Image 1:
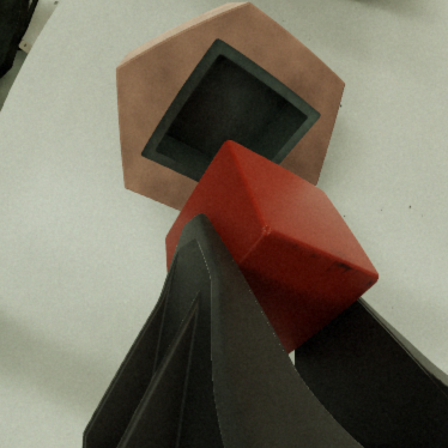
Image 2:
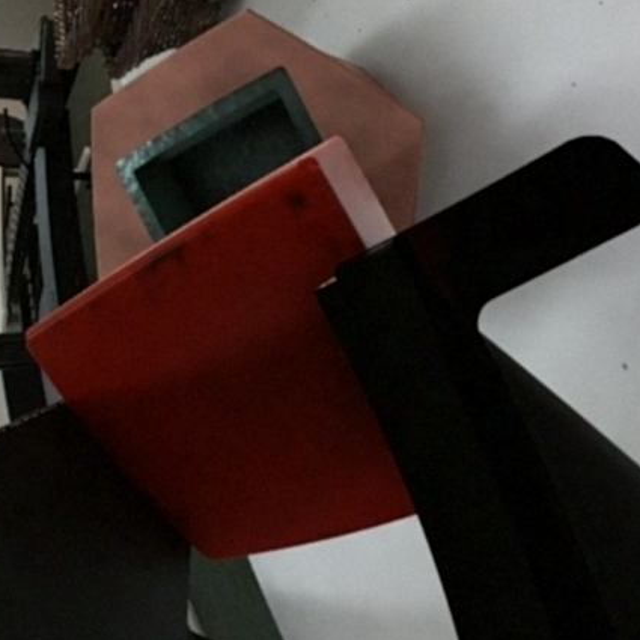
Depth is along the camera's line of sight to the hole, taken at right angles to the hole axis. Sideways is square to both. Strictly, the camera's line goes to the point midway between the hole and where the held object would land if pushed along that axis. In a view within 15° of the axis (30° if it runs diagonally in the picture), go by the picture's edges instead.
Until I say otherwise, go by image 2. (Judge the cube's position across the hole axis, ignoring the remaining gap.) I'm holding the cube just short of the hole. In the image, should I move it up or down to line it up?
up

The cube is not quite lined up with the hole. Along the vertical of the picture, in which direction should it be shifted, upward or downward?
Upward

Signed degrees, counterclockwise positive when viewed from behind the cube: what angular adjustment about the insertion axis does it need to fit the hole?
-4

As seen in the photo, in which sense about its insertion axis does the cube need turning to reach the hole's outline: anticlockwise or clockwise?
clockwise

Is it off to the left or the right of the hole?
right

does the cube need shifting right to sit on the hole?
no

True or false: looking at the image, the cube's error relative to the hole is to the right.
True
